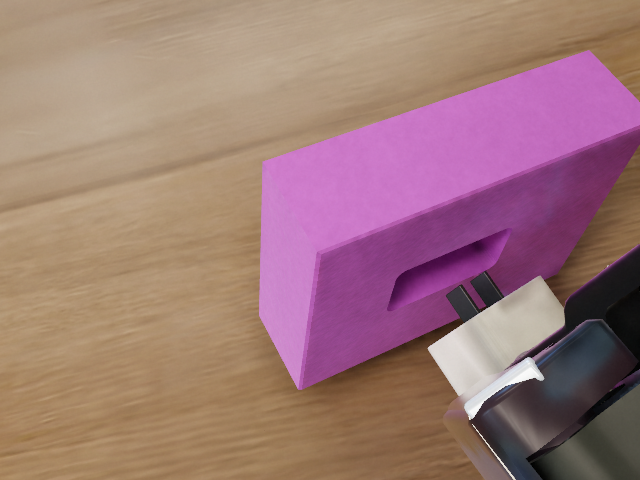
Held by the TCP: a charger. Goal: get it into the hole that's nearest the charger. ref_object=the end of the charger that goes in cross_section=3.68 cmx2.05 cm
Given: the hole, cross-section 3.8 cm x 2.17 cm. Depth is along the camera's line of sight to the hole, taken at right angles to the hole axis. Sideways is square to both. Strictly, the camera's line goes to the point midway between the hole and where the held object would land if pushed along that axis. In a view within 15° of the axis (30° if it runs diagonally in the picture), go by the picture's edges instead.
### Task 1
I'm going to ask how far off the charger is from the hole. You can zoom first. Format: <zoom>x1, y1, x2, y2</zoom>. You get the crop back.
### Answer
<zoom>300, 160, 560, 420</zoom>
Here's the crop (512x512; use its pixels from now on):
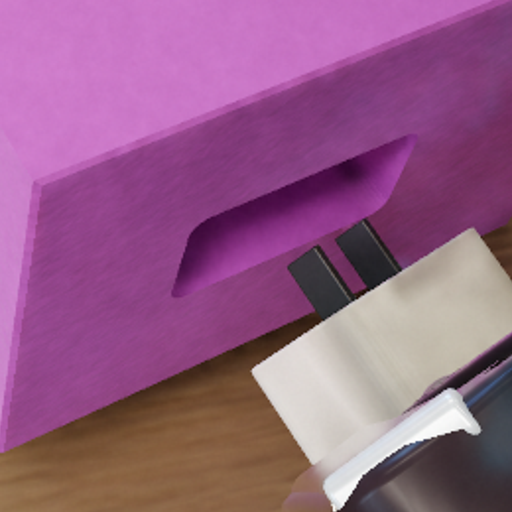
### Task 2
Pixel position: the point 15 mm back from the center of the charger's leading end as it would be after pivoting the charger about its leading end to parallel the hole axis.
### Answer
(388, 329)
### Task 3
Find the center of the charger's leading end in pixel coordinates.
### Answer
(326, 241)
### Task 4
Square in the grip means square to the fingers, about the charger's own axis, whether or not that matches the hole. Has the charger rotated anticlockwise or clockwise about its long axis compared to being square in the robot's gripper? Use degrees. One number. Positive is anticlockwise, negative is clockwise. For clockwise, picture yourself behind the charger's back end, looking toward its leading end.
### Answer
-21
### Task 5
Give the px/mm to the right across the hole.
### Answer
7.1
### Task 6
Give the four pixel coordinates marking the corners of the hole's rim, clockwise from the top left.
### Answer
(192, 224), (424, 127), (382, 209), (168, 303)
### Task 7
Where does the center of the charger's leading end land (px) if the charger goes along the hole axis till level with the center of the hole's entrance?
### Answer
(299, 203)
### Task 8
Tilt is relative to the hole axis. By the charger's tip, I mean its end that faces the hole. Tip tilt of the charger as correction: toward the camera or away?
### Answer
As correction, the tip should be tilted 16° away from the camera.
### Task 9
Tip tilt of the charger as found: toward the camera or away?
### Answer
As found, the tip is tilted 16° toward the camera.
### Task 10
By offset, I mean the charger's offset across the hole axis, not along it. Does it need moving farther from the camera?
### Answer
Yes.
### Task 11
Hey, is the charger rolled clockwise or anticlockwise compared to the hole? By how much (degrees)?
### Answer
25° clockwise
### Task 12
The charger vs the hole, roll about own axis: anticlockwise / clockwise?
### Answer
clockwise
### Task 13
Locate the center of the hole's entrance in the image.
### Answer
(294, 216)
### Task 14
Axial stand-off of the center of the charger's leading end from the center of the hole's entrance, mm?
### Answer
6.8 mm
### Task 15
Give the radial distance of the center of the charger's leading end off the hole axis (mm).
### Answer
3.5
